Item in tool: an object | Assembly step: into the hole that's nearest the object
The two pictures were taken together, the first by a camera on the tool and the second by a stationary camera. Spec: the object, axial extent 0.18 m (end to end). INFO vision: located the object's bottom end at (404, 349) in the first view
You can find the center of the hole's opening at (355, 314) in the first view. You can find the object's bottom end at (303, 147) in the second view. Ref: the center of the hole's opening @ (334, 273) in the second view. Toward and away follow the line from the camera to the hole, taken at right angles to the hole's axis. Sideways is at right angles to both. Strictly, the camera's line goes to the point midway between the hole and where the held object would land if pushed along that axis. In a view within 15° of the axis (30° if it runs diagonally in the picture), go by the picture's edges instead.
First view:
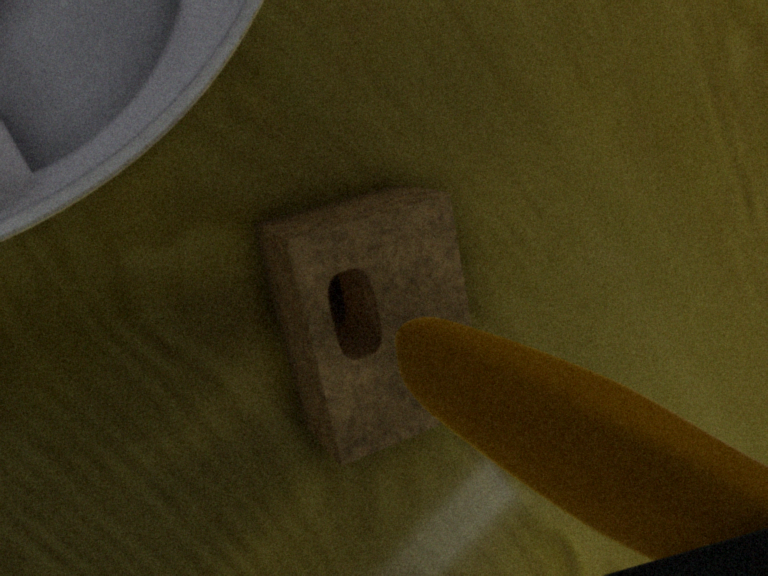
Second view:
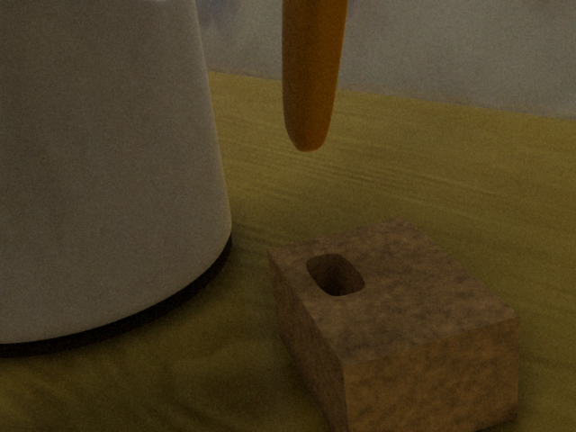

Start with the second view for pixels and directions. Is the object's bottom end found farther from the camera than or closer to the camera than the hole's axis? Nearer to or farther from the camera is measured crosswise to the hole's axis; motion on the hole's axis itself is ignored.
farther
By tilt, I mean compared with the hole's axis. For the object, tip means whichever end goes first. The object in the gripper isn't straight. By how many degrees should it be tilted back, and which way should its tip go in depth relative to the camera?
3.1°, tip toward the camera
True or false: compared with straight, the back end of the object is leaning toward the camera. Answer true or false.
true
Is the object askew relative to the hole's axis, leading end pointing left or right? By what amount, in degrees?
9.7° left
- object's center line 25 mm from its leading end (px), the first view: (493, 396)
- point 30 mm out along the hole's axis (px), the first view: (411, 348)
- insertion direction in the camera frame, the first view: [-0.41, -0.19, 0.89]
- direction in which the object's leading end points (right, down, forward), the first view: [-0.55, -0.24, 0.80]
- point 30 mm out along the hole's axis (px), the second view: (323, 167)
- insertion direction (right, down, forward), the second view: [0.12, 0.90, 0.42]
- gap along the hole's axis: 35.2 mm
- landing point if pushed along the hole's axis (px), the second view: (318, 272)
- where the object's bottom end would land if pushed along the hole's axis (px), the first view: (339, 309)
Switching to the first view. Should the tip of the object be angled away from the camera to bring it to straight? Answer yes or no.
yes
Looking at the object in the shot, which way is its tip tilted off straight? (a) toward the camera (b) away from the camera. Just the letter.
a
